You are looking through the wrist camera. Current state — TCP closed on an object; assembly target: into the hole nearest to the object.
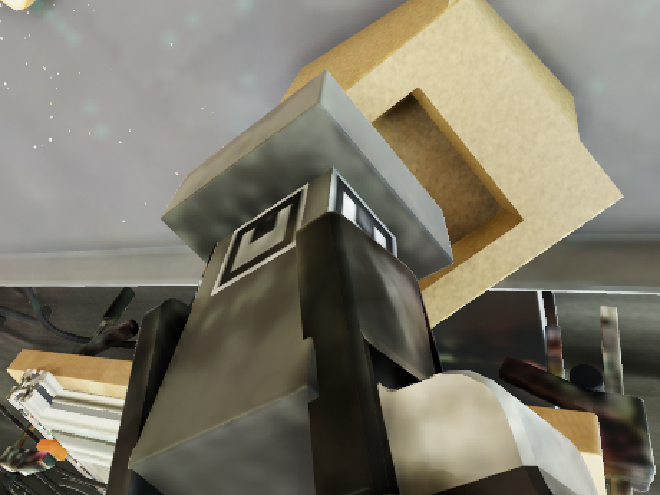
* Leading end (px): x=310, y=192

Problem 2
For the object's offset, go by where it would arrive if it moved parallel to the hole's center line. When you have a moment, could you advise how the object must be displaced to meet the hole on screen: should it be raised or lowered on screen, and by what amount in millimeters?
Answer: Lowered, 6 mm

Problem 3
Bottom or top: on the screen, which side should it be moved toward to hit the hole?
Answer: bottom
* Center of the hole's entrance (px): x=401, y=204

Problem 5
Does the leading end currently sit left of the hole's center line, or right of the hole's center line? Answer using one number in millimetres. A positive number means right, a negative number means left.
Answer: -24

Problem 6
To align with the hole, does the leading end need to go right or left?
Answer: Right
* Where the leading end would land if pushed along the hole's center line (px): x=313, y=180

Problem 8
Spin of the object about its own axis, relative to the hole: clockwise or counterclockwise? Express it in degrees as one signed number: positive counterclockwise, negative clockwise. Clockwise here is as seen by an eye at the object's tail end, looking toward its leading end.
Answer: -1
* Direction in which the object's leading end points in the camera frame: [0.17, -0.49, 0.86]

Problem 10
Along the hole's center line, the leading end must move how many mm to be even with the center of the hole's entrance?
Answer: Unclear when looking along the axis: roughly 20 to 36 mm. A side view would settle it.
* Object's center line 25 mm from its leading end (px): x=298, y=260

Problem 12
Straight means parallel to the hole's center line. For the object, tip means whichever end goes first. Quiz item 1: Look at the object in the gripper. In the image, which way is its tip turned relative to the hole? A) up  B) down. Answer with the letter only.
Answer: A

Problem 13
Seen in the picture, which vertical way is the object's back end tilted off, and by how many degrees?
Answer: Down, 23°
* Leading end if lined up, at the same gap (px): x=416, y=221
